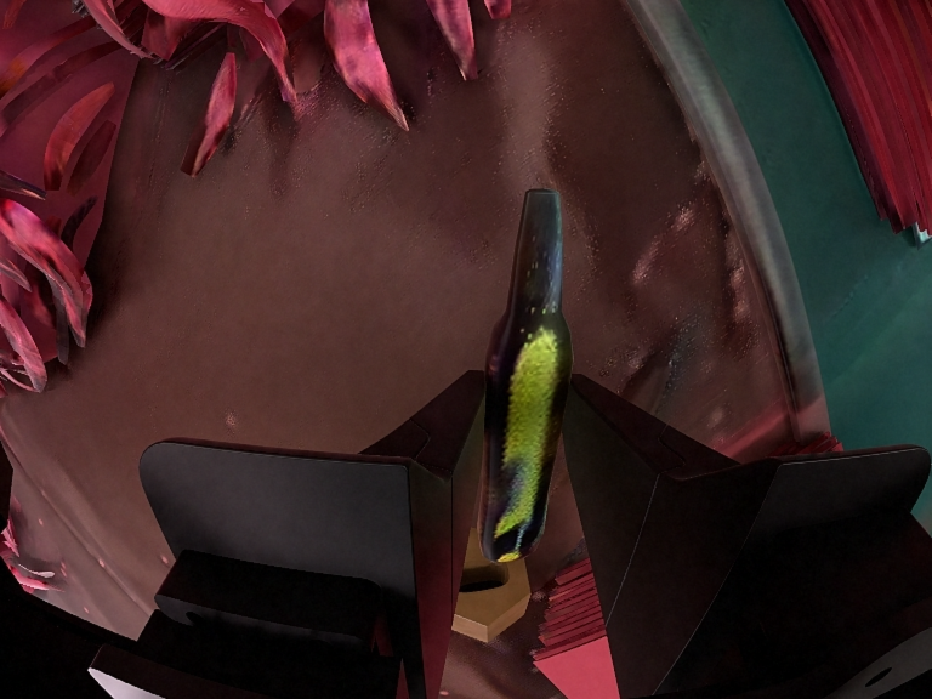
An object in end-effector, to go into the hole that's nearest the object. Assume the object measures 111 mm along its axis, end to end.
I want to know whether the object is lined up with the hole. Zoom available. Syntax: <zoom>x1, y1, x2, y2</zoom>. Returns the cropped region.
<zoom>370, 380, 620, 630</zoom>
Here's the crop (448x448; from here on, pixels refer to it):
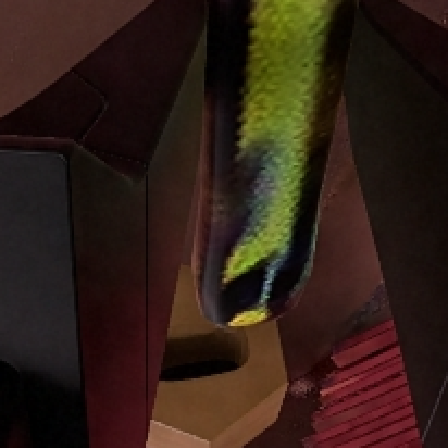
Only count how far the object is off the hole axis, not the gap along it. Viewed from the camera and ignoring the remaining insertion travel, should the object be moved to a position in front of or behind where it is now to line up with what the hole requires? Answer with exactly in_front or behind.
in_front
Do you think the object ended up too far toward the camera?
No
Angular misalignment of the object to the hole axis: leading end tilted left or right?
left
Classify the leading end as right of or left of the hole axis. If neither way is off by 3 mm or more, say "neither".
right
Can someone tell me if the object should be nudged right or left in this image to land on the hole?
It should be nudged left.
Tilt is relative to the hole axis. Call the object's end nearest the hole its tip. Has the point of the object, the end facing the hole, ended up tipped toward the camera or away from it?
Toward the camera
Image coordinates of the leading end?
[245, 315]
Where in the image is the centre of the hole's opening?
[195, 349]
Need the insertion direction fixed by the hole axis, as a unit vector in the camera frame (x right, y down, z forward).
[0.04, 0.69, 0.72]
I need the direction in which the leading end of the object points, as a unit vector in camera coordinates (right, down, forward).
[-0.01, 0.84, 0.54]
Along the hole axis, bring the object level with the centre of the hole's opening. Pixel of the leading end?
[242, 342]
